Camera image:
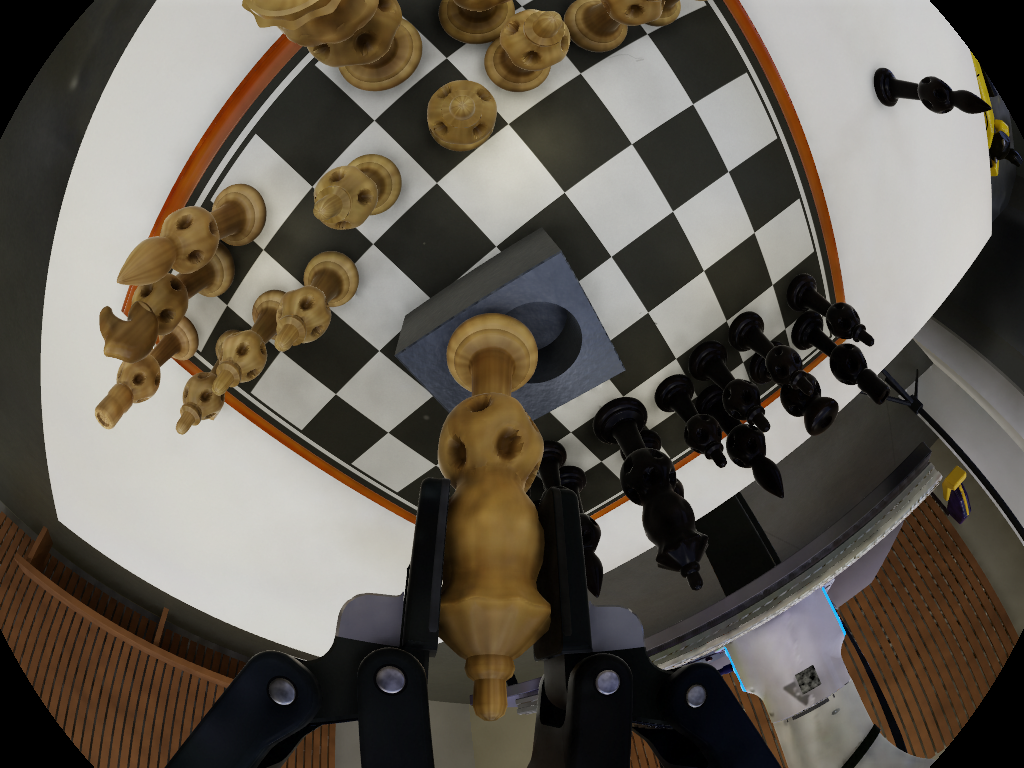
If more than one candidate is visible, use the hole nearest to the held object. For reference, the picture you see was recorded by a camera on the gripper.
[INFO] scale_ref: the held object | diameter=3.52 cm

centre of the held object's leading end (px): (492, 352)
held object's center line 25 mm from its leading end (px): (492, 390)
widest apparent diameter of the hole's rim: 94 px
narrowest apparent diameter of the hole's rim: 80 px
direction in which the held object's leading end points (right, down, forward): [-0.04, -0.58, 0.82]
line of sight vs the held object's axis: 31°

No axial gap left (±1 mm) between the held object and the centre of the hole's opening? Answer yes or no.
no
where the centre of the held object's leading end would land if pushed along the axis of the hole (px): (491, 346)
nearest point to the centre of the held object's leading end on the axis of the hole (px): (538, 350)

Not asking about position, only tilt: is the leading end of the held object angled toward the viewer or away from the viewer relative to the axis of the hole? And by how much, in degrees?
1° away

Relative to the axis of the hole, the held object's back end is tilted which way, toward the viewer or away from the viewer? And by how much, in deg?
1° toward

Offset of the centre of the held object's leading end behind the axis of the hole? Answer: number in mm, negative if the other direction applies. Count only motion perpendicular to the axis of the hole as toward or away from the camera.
-4.4

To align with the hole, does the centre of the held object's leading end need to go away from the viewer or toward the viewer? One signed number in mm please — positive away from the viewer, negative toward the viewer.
4.4

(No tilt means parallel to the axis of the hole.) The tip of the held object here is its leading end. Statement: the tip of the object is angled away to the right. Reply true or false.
true

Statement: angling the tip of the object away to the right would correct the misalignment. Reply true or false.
false
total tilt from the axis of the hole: 4°
